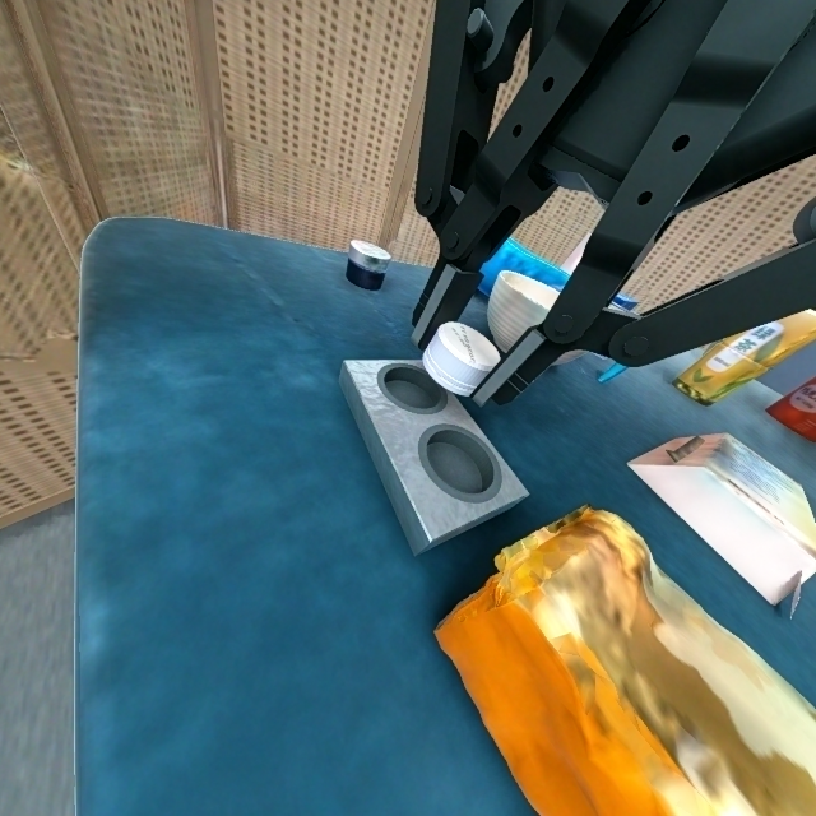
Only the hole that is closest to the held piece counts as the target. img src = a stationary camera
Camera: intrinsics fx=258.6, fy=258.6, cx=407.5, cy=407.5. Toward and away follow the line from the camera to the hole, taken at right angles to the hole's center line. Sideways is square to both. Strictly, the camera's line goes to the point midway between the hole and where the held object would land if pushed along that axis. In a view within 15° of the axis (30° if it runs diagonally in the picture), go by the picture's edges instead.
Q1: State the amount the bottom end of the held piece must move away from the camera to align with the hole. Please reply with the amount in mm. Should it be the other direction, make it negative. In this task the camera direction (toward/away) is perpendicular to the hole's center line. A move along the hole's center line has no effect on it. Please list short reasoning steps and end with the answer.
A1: Lower end at [452, 371], hole at [413, 386]
Gap along the axis ≈ 22.4 mm
Pushed straight in, it lands at [434, 403]
Its miss has a component of 5.0 px closer to the camera
Scale that way ≈ 1.08 px/mm
Offset = 5.0 / 1.08 = 4.6 mm
Answer: 4.6
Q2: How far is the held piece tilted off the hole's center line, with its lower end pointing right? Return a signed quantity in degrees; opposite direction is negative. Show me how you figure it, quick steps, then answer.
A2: Lower end at [452, 371]
10 mm back along its center line: [464, 355]
If it were straight, that would be at [462, 354]
The difference has a component of 1.9 px right
At about 2.18 px/mm, that's 1.9 / 2.18 = 0.9 mm
Its top leans asin(0.9 / 10) = 5° that way, so its lower end points left
Answer: -5
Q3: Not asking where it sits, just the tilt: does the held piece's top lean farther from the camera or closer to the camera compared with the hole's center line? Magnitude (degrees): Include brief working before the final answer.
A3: Lower end at [452, 371]
10 mm back along its center line: [464, 355]
If it were straight, that would be at [462, 354]
The difference has a component of 0.2 px closer to the camera
At about 0.95 px/mm, that's 0.2 / 0.95 = 0.2 mm
Its top leans asin(0.2 / 10) = 1° that way, so its lower end points farther from the camera
Answer: 1 deg closer
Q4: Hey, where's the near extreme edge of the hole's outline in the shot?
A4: [403, 403]
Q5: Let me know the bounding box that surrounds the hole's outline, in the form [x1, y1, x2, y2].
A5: [384, 367, 441, 408]
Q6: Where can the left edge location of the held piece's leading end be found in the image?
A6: [423, 353]
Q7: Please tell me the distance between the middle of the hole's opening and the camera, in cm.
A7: 14.5 cm
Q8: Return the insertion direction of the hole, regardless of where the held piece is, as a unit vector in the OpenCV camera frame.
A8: [-0.34, 0.68, 0.65]
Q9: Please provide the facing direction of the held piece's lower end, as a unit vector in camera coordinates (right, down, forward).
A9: [-0.41, 0.63, 0.66]
